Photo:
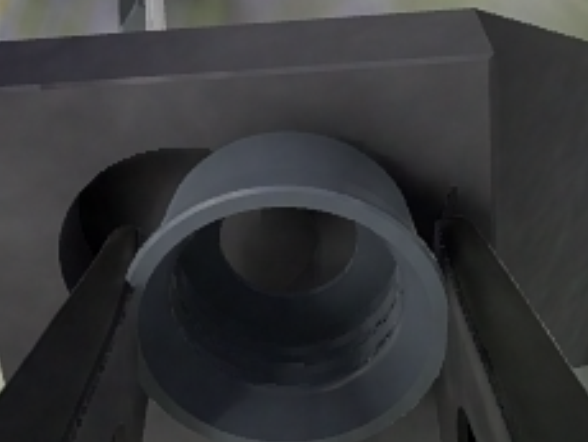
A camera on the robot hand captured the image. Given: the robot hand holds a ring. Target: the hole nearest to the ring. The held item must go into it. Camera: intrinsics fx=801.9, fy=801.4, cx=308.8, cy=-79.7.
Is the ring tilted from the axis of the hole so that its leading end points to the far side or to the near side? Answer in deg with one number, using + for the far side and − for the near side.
0
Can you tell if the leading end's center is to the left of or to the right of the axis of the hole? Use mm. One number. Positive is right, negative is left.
12
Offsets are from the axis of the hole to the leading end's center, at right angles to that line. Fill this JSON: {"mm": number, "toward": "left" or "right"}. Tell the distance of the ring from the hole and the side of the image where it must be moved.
{"mm": 12, "toward": "left"}
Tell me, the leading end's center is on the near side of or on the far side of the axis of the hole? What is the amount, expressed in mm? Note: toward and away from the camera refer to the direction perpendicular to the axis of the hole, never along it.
7 mm to the near side
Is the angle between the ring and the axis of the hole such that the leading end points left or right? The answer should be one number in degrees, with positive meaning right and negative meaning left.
-1
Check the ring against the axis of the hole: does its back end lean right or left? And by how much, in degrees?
1 deg right
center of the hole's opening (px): (191,261)
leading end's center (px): (288,235)
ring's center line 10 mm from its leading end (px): (286,294)
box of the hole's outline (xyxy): [59, 147, 323, 365]
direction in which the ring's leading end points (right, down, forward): [0.00, -0.30, 0.95]
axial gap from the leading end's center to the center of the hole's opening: 1 mm
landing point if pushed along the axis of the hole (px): (289,228)
